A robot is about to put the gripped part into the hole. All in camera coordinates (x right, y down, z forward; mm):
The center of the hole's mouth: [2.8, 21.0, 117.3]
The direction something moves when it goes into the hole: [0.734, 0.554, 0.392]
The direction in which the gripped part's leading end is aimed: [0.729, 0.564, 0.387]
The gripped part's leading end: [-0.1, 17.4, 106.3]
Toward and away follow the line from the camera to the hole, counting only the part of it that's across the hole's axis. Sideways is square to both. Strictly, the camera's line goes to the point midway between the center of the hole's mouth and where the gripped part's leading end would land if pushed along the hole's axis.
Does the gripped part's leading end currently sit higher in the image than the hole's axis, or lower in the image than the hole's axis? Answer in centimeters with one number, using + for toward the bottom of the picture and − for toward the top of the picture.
0.02
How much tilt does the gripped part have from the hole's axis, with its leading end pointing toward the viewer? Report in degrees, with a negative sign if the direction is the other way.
0
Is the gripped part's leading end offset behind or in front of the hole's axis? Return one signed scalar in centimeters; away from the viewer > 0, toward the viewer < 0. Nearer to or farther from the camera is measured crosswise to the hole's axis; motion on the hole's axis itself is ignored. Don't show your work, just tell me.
-0.84
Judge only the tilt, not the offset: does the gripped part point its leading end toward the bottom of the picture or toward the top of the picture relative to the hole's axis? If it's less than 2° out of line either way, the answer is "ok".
ok
